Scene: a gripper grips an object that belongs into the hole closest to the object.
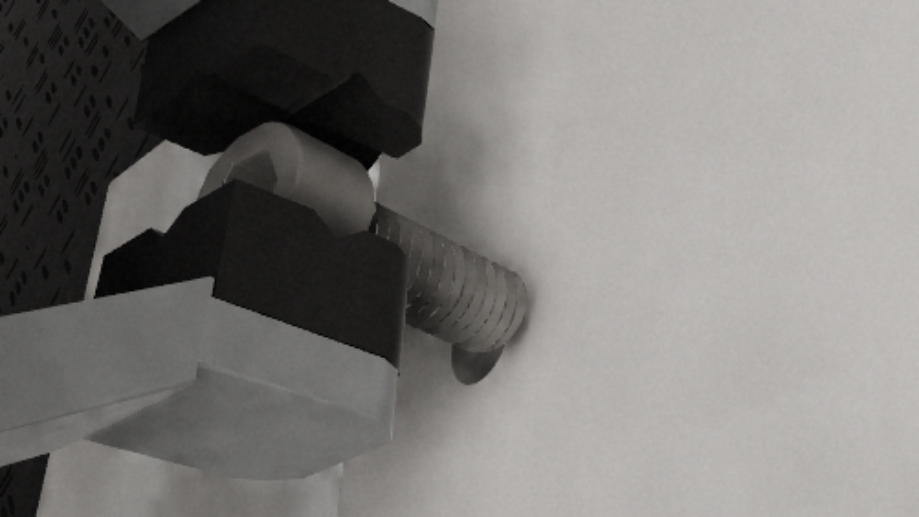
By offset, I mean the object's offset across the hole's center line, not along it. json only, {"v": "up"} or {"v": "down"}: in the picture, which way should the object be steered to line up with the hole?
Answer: {"v": "down"}

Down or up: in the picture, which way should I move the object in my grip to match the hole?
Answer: down

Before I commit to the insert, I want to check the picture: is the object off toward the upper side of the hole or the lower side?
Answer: It's off toward the upper side in the picture.

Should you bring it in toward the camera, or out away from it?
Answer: Out away from it

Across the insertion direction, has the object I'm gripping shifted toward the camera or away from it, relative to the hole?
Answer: It has shifted toward the camera.

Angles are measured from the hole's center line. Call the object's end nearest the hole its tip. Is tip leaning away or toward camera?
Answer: away

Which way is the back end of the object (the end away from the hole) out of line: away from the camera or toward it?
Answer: Toward it

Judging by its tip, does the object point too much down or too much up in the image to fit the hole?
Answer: down

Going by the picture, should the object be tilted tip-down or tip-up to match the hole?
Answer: tip-up

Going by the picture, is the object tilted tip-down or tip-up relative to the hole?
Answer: tip-down
